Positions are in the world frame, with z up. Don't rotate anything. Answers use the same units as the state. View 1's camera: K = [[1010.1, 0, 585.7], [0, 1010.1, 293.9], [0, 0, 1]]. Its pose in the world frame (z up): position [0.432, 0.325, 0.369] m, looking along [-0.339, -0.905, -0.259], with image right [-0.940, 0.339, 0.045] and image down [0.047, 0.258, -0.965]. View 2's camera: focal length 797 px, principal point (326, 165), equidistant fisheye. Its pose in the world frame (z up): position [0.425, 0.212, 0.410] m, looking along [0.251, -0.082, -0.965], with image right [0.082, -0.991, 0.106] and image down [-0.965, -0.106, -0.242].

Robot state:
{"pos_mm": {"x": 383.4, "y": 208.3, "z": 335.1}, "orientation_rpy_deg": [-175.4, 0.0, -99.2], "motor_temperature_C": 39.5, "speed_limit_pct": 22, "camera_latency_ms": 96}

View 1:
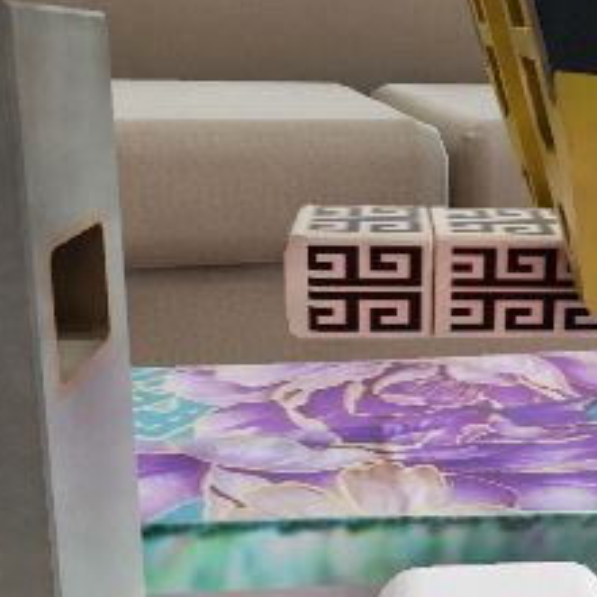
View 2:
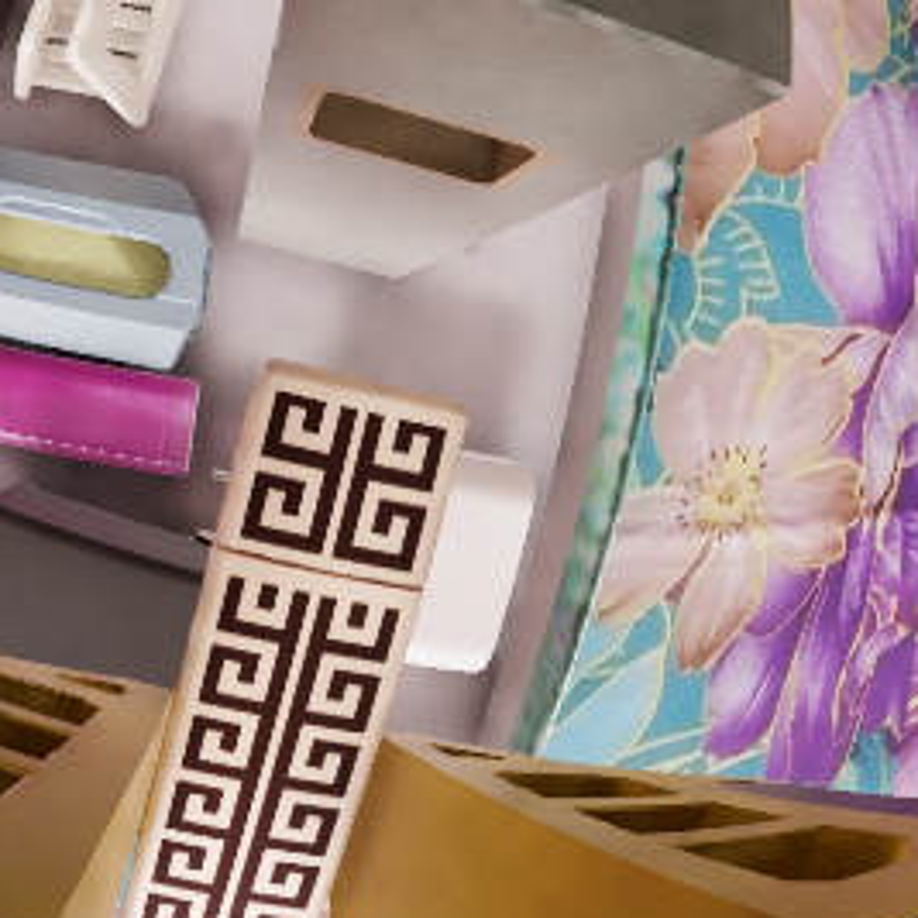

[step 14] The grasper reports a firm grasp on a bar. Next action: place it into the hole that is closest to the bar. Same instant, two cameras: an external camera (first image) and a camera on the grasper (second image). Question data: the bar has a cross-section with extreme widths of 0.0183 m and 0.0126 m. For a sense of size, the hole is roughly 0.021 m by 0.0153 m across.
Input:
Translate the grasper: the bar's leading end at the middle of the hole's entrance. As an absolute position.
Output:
{"x": 406.8, "y": 204.1, "z": 331.3}
